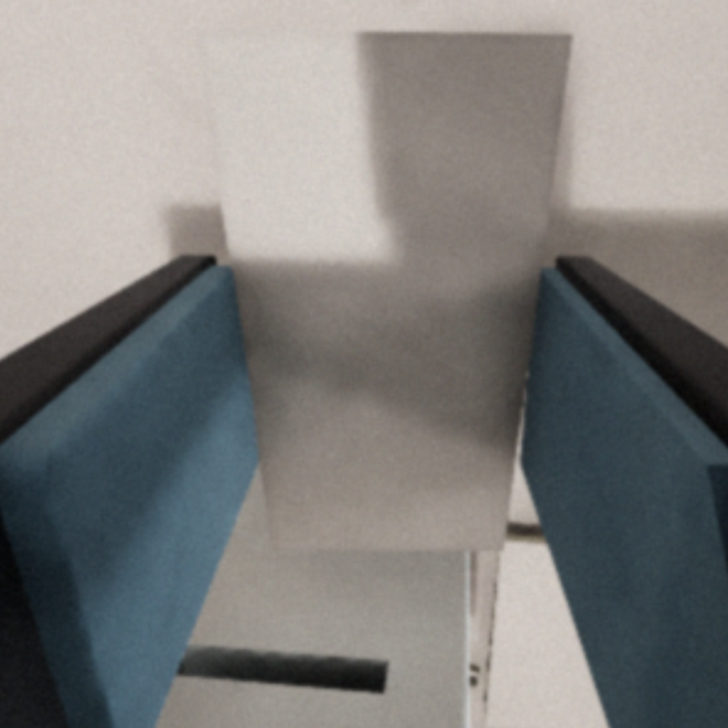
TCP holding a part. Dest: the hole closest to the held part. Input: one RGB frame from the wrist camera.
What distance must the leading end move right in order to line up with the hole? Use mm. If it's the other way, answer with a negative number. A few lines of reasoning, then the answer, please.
Leading end at (388, 544), hole at (274, 667)
Gap along the axis ≈ 24.0 mm
Pushed straight in, it lands at (397, 643)
Its miss has a component of 126.6 px right
Scale that way ≈ 5.96 px/mm
Offset = 126.6 / 5.96 = 21.2 mm
=> -21.2

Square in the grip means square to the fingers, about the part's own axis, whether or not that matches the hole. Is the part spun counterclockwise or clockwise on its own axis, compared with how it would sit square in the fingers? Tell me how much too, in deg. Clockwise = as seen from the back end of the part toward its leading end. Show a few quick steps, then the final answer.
Across its leading end, its midline runs from (274, 544) to (502, 544)
Square in the fingers, that would run from (274, 544) to (502, 544)
So it's rolled about 0°
=> 0°

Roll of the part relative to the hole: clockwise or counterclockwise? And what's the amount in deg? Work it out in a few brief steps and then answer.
Across its leading end, its midline runs from (274, 544) to (502, 544)
Matched to the hole, that would run from (277, 533) to (504, 556)
So it's rolled about 7° counterclockwise
=> 7° counterclockwise

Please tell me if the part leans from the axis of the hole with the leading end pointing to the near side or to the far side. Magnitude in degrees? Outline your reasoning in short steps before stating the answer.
Leading end at (388, 544)
50 mm back along its center line: (386, 245)
If it were straight, that would be at (361, 240)
The difference has a component of 8.1 px to the near side
At about 3.03 px/mm, that's 8.1 / 3.03 = 2.7 mm
Its back end leans asin(2.7 / 50) = 3° that way, so its leading end points to the far side
=> 3° to the far side

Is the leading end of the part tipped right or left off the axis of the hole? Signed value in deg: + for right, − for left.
-3
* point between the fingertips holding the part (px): (386, 370)
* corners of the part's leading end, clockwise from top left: (275, 538), (501, 538), (503, 550), (272, 551)
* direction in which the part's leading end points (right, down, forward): [-0.01, 0.89, 0.45]
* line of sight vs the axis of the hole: 35°
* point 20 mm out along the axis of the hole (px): (254, 586)
